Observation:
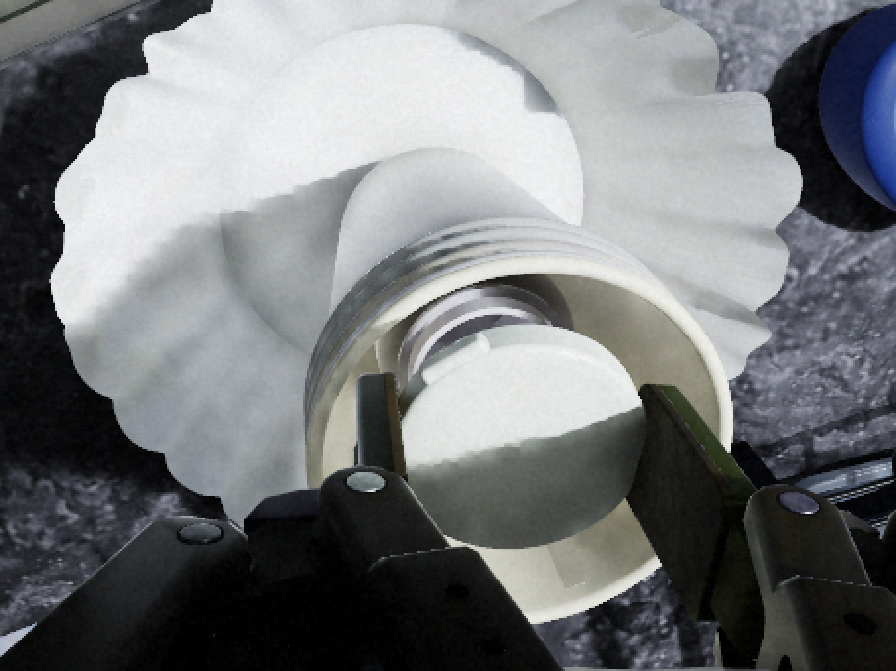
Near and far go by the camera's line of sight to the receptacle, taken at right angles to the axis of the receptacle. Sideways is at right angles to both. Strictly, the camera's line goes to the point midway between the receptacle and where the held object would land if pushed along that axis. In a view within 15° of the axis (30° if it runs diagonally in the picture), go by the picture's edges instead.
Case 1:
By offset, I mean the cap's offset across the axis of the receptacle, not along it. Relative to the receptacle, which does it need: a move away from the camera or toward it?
away

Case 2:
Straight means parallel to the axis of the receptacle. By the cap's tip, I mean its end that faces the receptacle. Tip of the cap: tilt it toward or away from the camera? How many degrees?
Away, 6°

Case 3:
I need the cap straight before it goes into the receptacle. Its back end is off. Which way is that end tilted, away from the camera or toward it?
Away from the camera.

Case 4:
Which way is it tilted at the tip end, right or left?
right

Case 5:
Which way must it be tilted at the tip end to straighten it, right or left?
left
